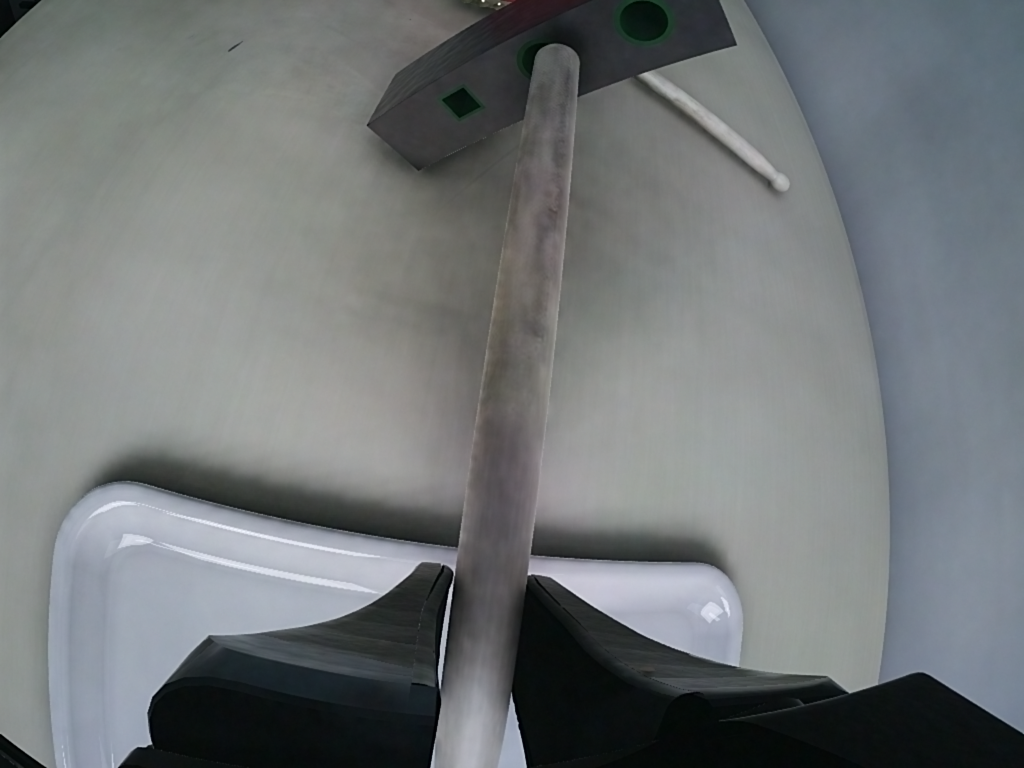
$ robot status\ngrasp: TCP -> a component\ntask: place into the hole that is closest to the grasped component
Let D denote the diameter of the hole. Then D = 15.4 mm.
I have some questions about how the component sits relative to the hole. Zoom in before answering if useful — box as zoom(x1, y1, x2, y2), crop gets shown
zoom(440, 0, 650, 210)
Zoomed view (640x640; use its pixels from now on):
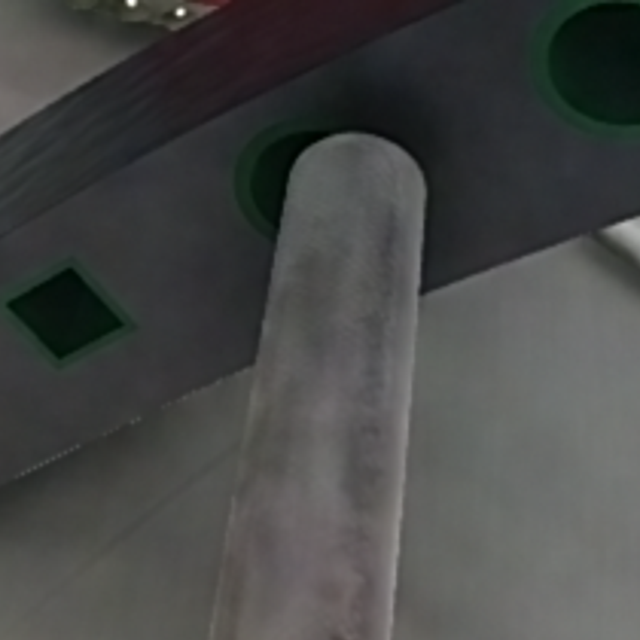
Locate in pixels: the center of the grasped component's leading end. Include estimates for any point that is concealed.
(358, 175)
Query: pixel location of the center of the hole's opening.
(318, 187)
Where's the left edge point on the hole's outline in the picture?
(250, 176)
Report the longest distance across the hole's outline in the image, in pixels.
137 px
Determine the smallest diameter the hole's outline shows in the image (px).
109 px
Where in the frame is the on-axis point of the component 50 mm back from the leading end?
(317, 502)
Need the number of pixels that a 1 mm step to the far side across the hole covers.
7.2
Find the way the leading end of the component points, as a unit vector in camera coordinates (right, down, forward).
[0.13, -0.96, 0.26]
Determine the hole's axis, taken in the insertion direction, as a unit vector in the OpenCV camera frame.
[0.14, -0.92, 0.35]
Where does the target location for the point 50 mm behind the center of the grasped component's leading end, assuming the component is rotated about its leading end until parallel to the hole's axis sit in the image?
(312, 459)
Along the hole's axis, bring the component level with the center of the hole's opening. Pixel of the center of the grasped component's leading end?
(363, 149)
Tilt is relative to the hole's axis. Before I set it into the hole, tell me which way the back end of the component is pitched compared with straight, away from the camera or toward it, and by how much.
Away from the camera by 6°
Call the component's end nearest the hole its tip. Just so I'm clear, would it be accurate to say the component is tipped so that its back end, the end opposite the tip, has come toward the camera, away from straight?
No
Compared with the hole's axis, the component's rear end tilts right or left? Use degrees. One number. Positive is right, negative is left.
1
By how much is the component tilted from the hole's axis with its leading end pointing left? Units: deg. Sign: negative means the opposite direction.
1
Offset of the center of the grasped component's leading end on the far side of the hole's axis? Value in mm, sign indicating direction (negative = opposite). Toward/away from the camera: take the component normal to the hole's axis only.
-6.3
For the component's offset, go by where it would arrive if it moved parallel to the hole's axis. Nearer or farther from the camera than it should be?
nearer
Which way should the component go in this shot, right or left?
It should go left.
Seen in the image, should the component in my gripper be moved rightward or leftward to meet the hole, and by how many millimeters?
Leftward, 4.1 mm
